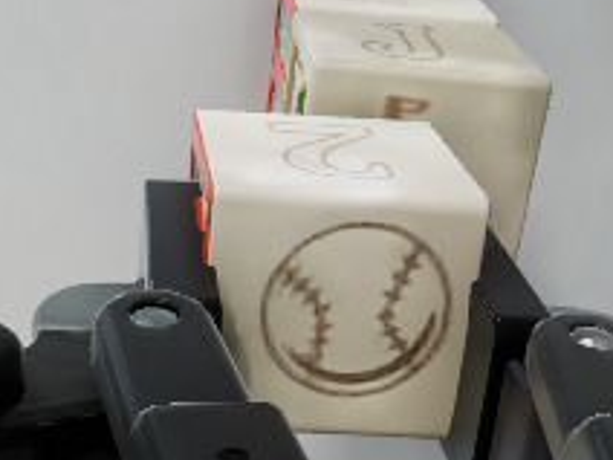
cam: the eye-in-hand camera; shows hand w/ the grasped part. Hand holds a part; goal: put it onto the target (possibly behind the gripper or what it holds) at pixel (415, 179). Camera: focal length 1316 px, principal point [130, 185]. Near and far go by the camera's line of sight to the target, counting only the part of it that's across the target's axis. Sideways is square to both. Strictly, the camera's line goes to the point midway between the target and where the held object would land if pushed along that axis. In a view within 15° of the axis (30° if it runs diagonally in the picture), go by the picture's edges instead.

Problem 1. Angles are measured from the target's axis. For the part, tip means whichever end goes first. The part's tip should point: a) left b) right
b

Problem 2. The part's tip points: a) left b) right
a

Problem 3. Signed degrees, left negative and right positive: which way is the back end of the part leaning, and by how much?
+3°

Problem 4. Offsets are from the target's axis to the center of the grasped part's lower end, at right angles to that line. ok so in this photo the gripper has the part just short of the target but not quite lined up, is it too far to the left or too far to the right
too far to the left

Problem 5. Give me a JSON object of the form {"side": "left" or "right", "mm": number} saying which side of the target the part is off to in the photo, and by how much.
{"side": "left", "mm": 16}
